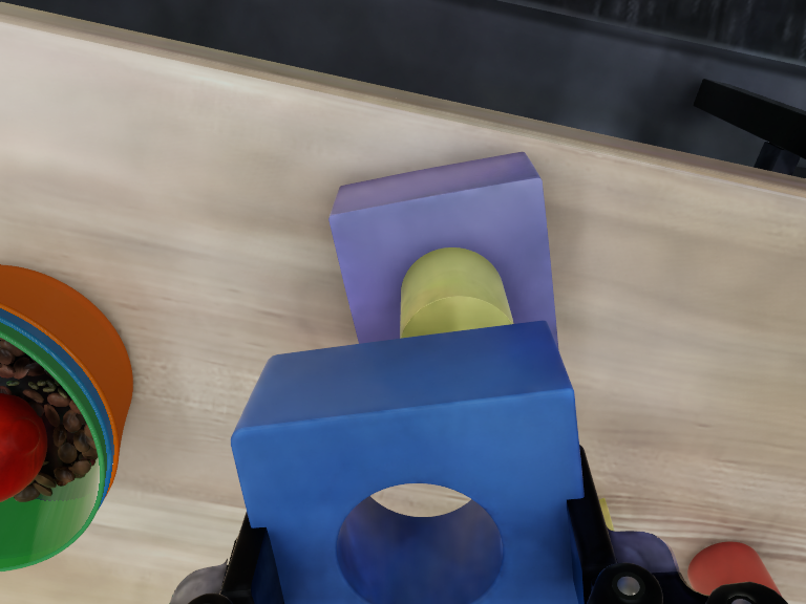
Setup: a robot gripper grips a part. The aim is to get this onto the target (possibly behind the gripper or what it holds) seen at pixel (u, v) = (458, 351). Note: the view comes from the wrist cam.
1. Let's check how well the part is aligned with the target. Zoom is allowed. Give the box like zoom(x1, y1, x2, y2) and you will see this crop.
zoom(180, 114, 670, 604)
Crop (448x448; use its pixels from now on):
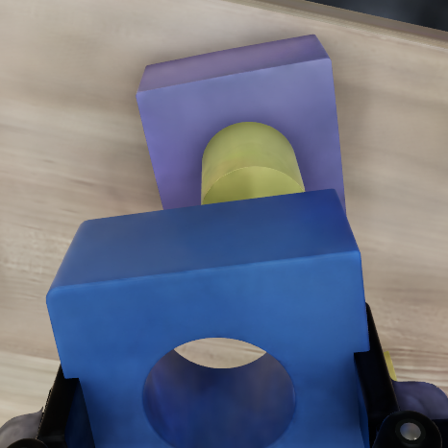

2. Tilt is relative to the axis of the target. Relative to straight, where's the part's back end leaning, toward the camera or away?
It's leaning toward the camera.

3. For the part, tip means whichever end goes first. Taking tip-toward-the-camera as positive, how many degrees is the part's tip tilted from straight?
-5 degrees

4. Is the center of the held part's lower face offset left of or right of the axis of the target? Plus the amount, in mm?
left, 13 mm

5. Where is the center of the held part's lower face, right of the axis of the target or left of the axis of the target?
left
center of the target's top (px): (254,216)
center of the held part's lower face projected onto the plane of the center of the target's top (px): (220,250)

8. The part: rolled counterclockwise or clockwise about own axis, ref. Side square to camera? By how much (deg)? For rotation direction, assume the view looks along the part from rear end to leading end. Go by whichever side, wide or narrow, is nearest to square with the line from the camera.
counterclockwise, 10°
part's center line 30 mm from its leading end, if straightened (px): (223,389)
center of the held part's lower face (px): (222,316)

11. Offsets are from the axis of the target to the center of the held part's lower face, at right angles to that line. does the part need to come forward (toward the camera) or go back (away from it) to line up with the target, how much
forward, 13 mm

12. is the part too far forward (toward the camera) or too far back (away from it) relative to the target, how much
too far back, 13 mm
